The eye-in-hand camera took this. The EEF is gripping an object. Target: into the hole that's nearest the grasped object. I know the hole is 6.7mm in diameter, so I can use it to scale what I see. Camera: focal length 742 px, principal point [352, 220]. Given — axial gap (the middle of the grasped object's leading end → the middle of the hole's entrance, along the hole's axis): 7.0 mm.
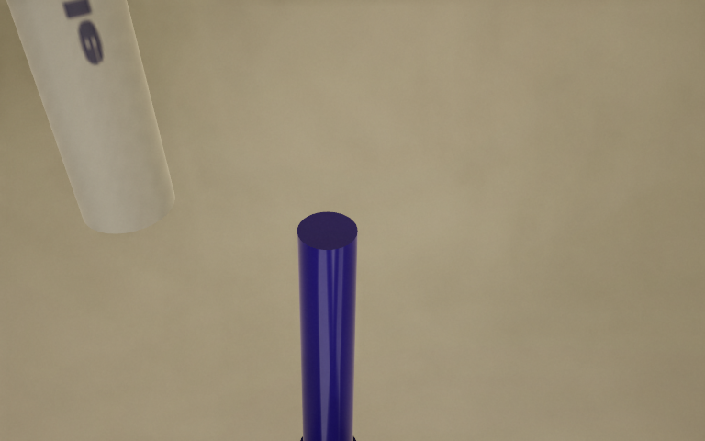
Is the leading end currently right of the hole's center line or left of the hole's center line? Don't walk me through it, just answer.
right
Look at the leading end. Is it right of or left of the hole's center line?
right
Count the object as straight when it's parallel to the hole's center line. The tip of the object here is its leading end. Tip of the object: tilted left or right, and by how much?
Right by 4°
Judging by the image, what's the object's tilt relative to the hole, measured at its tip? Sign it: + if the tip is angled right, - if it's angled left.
4°
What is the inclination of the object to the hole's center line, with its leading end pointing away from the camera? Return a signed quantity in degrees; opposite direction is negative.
-1
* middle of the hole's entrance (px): [129, 204]
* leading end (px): [327, 230]
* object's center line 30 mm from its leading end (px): [327, 418]
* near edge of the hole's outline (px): [129, 227]
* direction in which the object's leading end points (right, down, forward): [0.02, -0.78, -0.62]
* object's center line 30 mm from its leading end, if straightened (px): [345, 419]
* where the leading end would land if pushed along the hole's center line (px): [321, 171]
